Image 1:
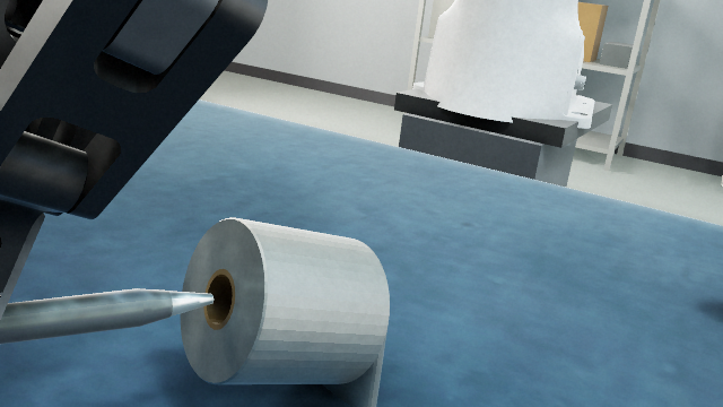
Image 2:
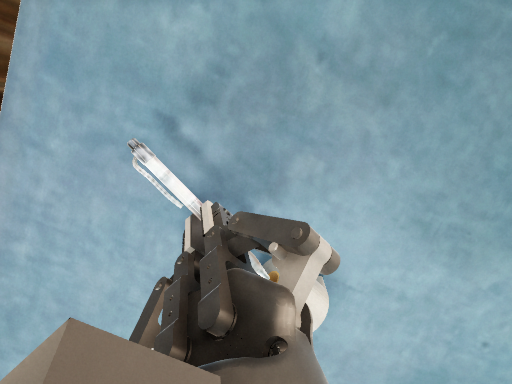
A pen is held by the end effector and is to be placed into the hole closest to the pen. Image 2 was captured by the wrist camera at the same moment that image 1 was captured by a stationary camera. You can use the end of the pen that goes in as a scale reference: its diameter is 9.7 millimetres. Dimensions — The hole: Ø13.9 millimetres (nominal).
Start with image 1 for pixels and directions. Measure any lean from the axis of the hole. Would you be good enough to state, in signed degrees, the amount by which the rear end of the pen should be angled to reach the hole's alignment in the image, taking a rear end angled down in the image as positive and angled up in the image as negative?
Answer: -11°
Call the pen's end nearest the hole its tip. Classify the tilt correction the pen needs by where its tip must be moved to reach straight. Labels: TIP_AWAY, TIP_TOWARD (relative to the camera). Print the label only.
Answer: TIP_AWAY
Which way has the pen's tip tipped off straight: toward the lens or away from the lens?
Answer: Toward the lens, by 6°.
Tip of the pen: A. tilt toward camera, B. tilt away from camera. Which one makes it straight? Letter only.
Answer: B
